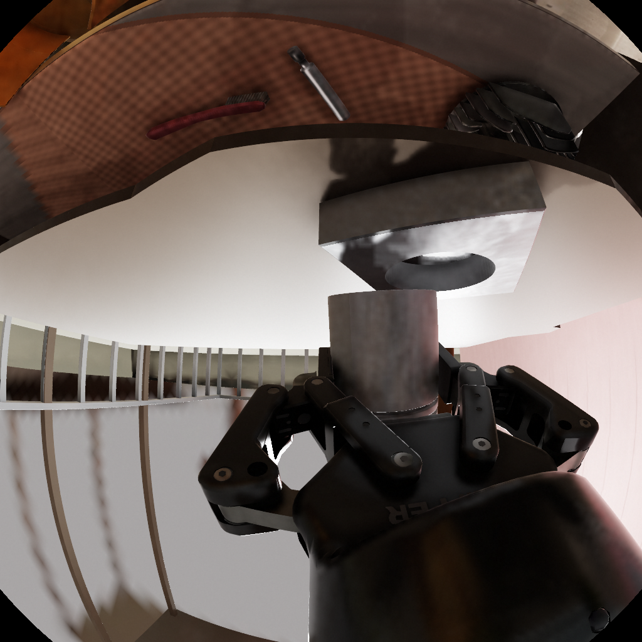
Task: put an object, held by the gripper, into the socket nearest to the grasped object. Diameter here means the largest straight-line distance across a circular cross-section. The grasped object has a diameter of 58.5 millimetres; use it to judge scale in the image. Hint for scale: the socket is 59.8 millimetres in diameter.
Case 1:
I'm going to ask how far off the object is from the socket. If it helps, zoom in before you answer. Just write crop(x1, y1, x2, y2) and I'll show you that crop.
crop(210, 110, 580, 480)
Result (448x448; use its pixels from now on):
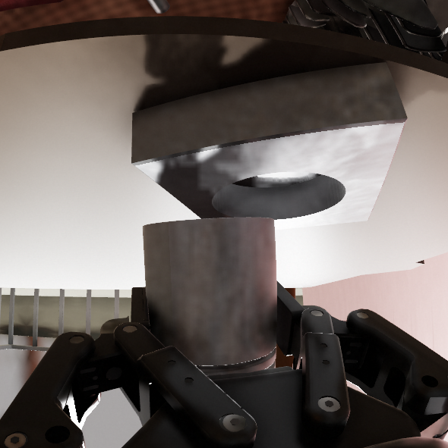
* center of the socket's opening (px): (279, 200)
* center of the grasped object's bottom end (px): (208, 222)
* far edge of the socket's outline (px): (275, 219)
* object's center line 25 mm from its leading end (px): (210, 279)
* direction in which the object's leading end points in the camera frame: [-0.05, -1.00, -0.03]
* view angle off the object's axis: 86.8 deg
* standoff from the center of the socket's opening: 7.7 mm
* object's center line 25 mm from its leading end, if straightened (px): (209, 278)
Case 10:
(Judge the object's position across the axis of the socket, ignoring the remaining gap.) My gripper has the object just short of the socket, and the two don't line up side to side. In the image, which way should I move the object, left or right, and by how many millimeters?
Right, 32.2 mm
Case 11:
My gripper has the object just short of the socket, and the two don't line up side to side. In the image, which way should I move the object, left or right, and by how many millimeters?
Right, 32.2 mm
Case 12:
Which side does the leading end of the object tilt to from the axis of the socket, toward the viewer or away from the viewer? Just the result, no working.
toward
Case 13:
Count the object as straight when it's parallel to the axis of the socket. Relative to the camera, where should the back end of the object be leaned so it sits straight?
Toward the camera
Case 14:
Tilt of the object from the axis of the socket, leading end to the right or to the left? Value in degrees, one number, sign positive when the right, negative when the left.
0.4
